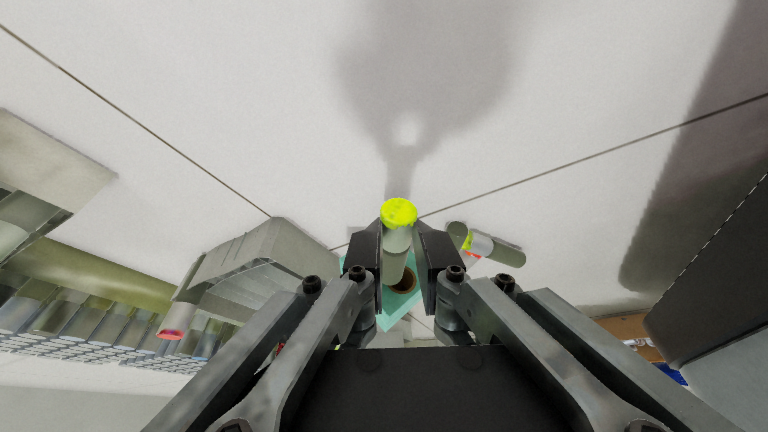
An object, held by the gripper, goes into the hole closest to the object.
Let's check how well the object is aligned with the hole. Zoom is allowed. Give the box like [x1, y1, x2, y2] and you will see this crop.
[310, 200, 420, 310]
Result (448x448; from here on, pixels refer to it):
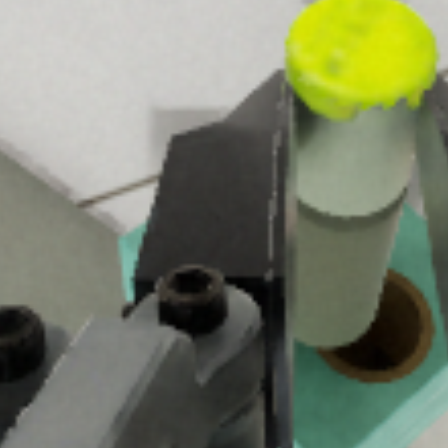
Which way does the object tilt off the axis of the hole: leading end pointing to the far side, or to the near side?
Far side
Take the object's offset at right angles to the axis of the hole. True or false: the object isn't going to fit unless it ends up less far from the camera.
False
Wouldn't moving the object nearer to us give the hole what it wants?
No
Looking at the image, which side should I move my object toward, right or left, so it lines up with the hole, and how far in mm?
Right, 10 mm
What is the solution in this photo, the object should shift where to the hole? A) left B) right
B
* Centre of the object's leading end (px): [324, 301]
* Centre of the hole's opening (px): [370, 321]
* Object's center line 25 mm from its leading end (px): [333, 239]
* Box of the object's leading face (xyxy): [272, 254, 375, 350]
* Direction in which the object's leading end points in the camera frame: [-0.04, 0.61, 0.79]
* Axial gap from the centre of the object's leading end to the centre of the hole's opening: 10 mm
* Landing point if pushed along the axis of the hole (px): [319, 326]
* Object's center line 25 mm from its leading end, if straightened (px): [337, 230]
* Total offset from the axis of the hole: 10 mm
